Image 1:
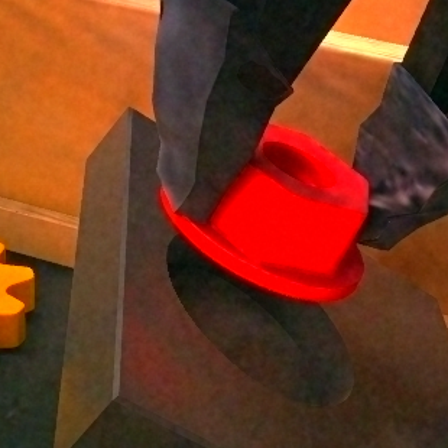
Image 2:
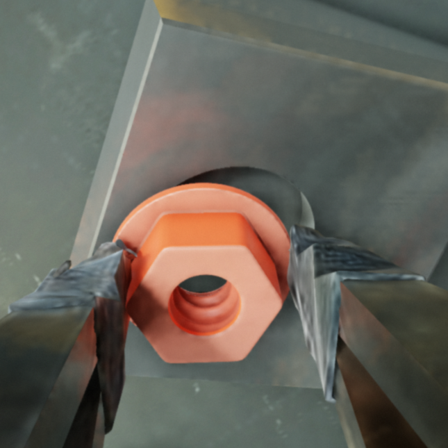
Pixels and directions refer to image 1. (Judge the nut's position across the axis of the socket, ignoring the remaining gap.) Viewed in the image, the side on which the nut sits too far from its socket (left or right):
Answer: Left

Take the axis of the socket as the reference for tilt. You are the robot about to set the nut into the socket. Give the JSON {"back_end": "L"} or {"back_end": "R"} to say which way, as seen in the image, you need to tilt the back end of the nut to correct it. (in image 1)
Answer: {"back_end": "R"}
